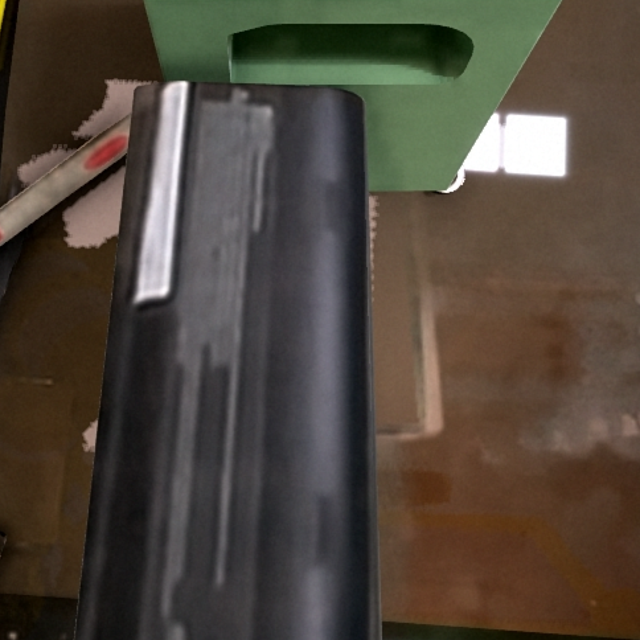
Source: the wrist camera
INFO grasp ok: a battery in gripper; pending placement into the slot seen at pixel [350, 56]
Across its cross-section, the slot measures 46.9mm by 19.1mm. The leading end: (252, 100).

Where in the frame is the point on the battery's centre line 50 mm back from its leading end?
(242, 361)
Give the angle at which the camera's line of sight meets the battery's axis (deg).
66°
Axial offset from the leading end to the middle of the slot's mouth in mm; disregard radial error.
3.5 mm
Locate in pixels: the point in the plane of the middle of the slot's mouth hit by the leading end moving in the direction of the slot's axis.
(252, 86)
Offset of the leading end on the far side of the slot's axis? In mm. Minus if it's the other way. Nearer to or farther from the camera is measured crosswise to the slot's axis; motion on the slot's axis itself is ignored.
8.7
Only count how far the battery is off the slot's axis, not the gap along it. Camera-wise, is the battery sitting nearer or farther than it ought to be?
farther
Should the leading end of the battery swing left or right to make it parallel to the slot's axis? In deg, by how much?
Left, 2°
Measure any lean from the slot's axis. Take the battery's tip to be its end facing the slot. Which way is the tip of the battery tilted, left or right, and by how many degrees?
Right, 2 degrees
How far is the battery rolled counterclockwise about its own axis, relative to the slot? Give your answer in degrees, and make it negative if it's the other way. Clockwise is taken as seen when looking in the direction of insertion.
-1
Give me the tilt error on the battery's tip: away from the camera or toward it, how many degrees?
Toward the camera, 9°
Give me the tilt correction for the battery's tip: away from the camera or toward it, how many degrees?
Away from the camera, 9°
